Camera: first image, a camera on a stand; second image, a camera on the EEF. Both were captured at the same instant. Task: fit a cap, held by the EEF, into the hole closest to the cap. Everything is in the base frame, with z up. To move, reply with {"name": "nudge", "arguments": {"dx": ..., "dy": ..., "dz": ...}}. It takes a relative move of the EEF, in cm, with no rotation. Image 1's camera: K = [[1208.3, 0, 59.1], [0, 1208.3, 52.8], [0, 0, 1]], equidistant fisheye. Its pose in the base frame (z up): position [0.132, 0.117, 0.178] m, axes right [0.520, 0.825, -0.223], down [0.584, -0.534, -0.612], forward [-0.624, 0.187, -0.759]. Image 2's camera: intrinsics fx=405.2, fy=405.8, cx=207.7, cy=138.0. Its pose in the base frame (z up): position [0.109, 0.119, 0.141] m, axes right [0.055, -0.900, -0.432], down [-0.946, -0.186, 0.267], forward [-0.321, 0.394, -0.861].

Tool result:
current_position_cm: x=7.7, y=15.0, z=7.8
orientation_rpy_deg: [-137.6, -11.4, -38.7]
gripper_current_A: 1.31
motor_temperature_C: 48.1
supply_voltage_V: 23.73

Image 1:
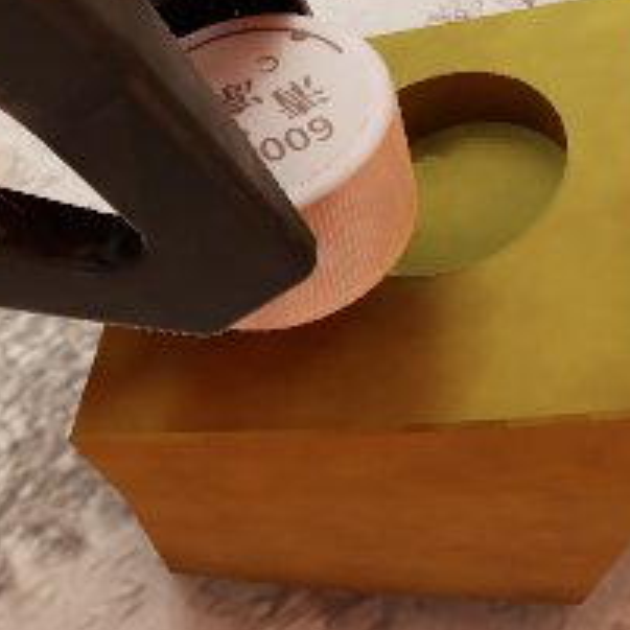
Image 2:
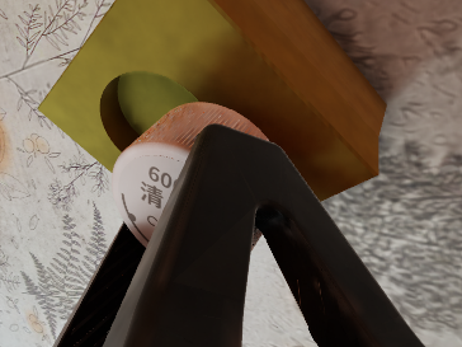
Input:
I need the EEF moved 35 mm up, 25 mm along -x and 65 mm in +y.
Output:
{"name": "nudge", "arguments": {"dx": -2.5, "dy": 6.5, "dz": 3.5}}

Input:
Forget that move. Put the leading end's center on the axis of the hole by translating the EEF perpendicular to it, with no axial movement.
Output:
{"name": "nudge", "arguments": {"dx": -0.3, "dy": 2.0, "dz": 0.2}}
